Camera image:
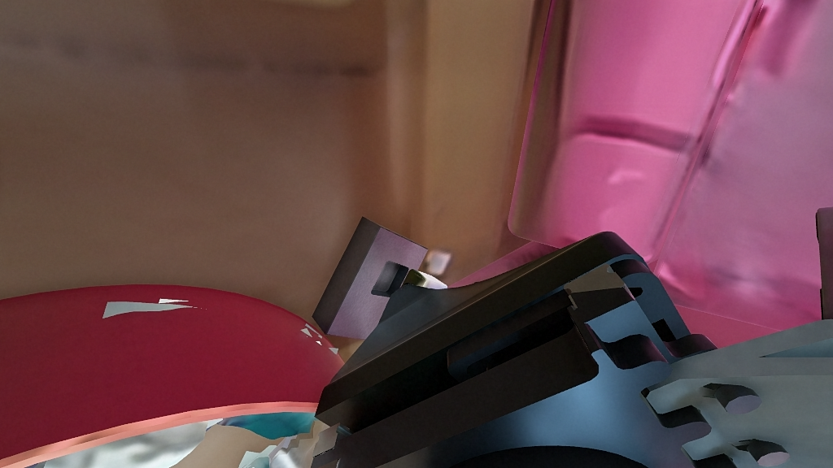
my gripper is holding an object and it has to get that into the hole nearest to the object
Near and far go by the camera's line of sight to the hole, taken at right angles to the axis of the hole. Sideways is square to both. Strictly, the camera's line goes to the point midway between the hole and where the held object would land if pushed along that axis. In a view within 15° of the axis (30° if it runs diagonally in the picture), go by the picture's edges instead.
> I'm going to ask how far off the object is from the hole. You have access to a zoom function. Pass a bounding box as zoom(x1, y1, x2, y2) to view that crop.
zoom(360, 230, 460, 330)
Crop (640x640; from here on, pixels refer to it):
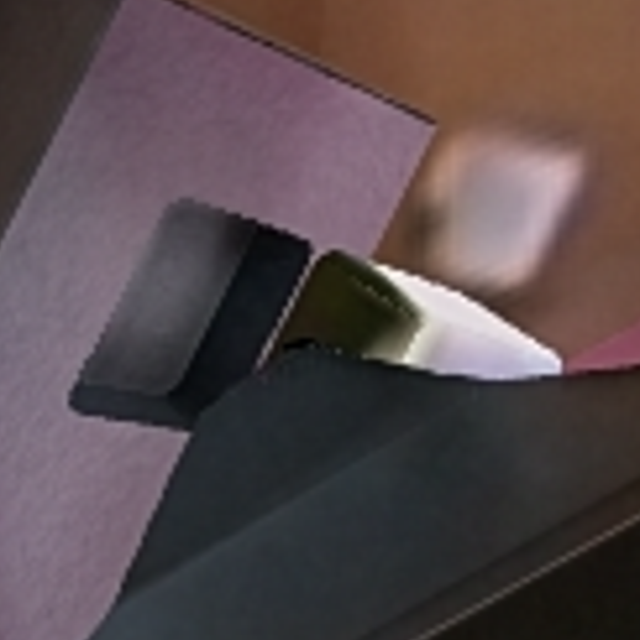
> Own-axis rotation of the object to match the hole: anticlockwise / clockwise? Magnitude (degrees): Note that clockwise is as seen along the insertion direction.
0°
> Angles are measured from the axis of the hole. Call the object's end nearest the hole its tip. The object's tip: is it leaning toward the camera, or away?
away
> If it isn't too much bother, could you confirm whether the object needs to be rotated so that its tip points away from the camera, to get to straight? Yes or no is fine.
No
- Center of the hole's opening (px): [194, 323]
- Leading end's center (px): [344, 380]
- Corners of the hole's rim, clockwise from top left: [174, 188], [319, 244], [214, 449], [62, 408]
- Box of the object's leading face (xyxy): [209, 239, 470, 512]
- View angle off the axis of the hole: 44°
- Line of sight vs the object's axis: 44°
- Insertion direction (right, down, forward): [-0.61, -0.31, 0.73]
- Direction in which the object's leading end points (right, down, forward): [-0.57, -0.27, 0.78]
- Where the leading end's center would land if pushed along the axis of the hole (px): [221, 293]
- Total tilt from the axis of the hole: 4°
